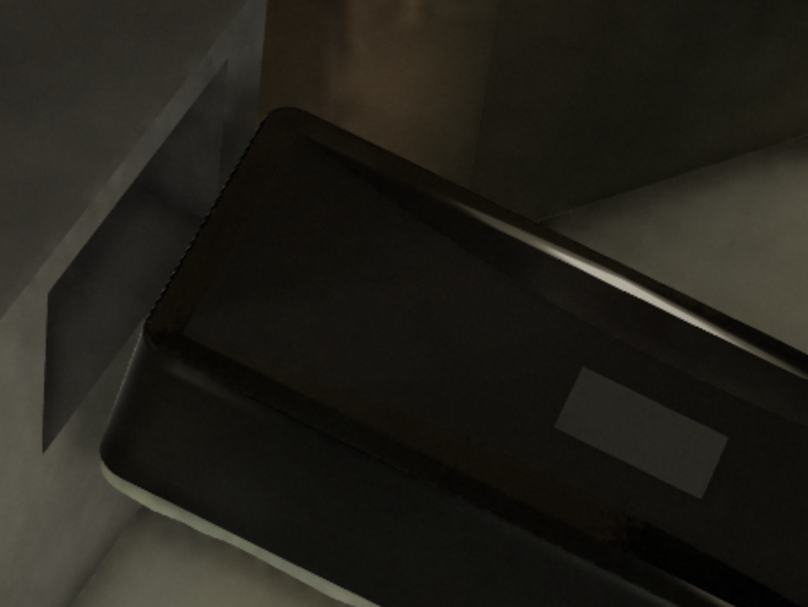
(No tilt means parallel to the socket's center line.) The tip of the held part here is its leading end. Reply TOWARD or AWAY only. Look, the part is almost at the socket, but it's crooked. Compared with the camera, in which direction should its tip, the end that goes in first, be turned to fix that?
AWAY
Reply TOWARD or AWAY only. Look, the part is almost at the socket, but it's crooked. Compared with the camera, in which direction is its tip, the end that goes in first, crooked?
TOWARD
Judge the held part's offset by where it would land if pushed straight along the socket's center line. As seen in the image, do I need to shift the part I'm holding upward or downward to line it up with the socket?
upward
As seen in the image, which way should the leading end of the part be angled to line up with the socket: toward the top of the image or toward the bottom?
bottom
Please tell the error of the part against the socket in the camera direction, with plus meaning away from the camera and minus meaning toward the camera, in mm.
+3 mm
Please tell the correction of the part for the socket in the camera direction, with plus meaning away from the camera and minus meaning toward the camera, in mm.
-3 mm
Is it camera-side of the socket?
No.
